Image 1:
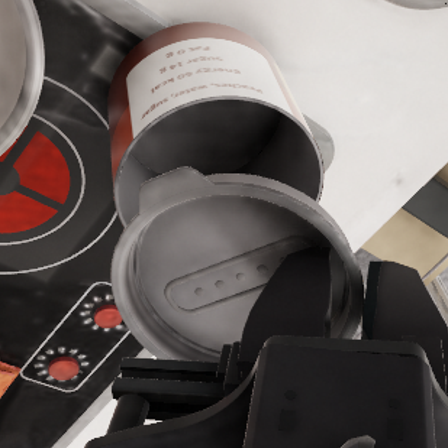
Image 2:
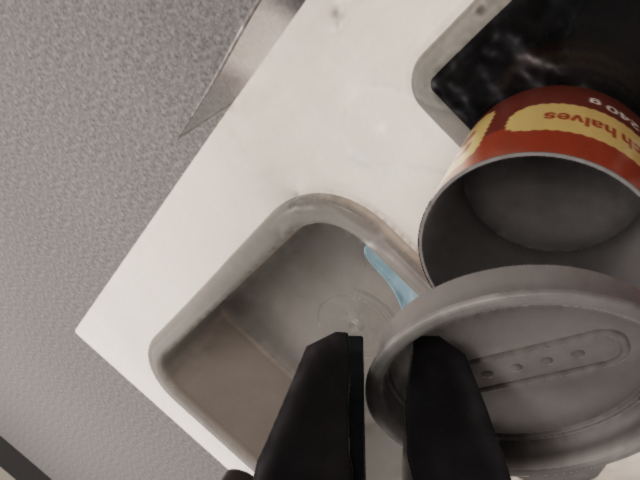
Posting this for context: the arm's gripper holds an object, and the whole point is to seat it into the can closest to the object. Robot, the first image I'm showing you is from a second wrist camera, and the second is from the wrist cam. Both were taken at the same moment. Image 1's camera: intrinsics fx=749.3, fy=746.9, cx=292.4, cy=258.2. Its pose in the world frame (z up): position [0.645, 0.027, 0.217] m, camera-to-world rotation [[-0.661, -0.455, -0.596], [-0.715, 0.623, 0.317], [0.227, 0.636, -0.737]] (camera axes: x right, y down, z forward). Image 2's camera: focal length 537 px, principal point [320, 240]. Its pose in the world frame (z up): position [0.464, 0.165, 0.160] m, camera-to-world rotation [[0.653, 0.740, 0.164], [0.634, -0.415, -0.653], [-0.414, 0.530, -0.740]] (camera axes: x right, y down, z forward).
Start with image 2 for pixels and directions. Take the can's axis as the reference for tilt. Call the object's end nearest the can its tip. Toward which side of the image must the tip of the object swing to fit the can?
Right
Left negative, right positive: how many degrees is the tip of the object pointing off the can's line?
-18°
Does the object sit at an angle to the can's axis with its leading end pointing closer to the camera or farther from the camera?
Closer
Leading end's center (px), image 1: [241, 273]
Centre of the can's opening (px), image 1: [222, 190]
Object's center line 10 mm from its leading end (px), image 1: [236, 295]
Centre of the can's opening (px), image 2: [532, 260]
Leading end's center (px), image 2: [515, 362]
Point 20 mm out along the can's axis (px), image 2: [523, 305]
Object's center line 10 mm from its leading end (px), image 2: [523, 401]
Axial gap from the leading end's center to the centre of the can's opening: 39.6 mm
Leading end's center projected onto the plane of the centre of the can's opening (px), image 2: [535, 262]
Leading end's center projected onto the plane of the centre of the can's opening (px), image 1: [219, 190]
